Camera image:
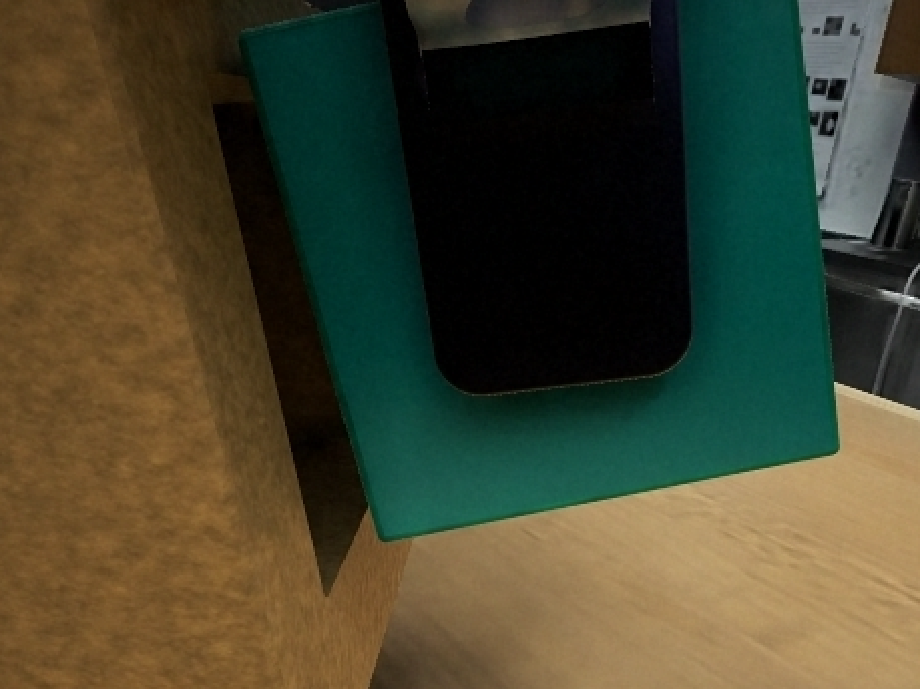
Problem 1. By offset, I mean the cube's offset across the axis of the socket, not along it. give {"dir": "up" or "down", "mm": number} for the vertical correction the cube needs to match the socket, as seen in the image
{"dir": "down", "mm": 2.1}

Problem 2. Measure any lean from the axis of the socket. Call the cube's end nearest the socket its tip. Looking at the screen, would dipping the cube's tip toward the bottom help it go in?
No

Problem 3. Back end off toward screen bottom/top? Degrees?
Toward screen top, 6.0°

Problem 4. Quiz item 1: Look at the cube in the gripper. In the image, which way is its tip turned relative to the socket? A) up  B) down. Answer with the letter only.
B
